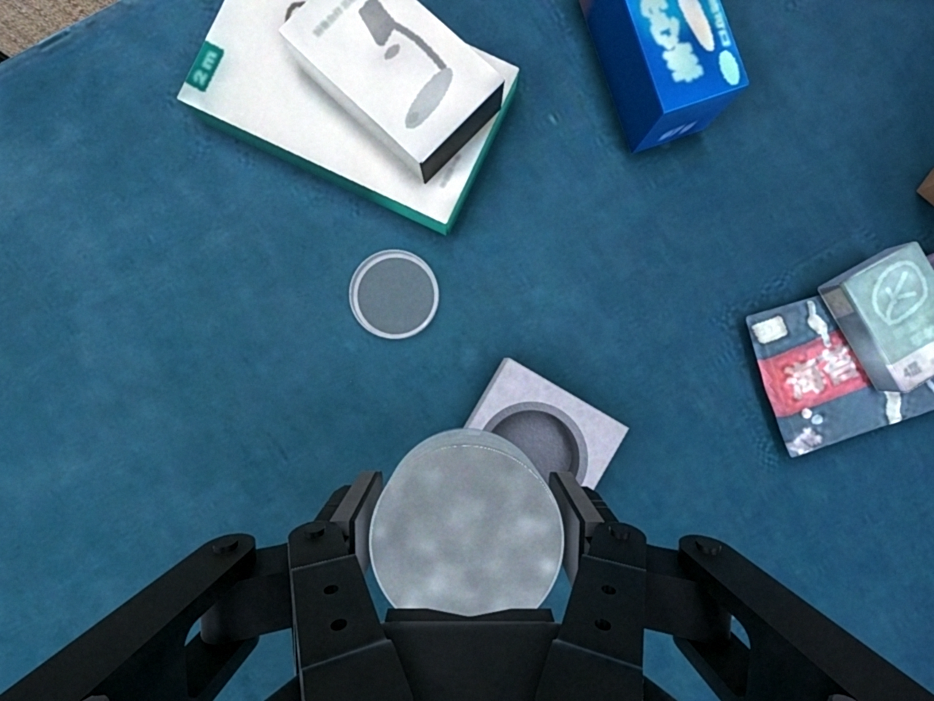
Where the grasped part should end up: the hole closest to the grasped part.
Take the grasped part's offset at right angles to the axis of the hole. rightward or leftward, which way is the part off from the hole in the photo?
leftward

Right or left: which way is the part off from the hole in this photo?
It's off to the left.

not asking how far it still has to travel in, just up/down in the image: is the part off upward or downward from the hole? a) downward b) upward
b

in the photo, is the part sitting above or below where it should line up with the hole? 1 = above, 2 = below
1

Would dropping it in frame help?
Yes
